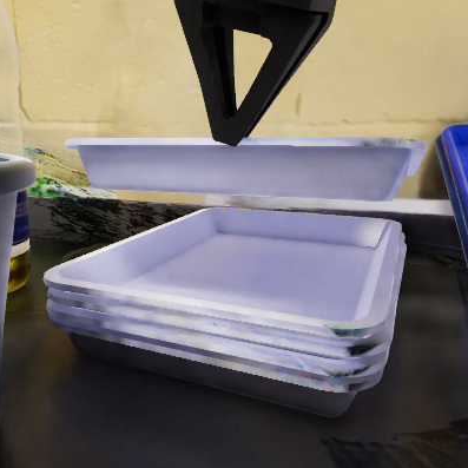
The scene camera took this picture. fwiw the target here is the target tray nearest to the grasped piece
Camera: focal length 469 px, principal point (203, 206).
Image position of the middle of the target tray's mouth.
(255, 244)
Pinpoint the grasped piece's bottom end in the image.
(273, 196)
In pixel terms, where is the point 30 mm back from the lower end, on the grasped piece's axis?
(275, 161)
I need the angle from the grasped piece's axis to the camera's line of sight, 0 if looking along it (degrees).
89.8 deg
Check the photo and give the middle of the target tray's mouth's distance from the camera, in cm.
40.8 cm
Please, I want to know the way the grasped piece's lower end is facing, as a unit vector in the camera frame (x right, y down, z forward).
[-0.04, 1.00, 0.03]
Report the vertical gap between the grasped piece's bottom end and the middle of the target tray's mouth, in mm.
41.0 mm
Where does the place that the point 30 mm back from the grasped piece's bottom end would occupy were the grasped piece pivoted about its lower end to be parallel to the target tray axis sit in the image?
(274, 161)
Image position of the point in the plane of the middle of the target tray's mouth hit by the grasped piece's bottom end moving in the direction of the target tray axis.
(271, 242)
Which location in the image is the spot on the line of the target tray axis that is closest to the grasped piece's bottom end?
(257, 196)
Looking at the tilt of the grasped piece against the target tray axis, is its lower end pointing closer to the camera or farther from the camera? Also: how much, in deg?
closer, 8.4 deg
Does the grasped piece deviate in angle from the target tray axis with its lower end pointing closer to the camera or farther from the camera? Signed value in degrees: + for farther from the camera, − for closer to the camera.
-8.4
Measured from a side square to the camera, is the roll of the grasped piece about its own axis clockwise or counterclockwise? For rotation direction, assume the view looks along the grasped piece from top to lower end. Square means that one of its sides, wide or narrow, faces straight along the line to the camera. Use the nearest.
clockwise
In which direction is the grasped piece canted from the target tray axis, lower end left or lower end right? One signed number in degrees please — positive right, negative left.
-0.8
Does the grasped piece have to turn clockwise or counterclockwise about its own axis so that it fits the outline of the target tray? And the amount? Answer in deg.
clockwise, 1.2 deg
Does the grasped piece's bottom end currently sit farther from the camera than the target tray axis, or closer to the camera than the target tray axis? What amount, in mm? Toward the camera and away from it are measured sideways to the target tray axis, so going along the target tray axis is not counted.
Hard to tell from this view: probably between 4.0 mm farther and 21.0 mm farther. A closer look or another angle would help.
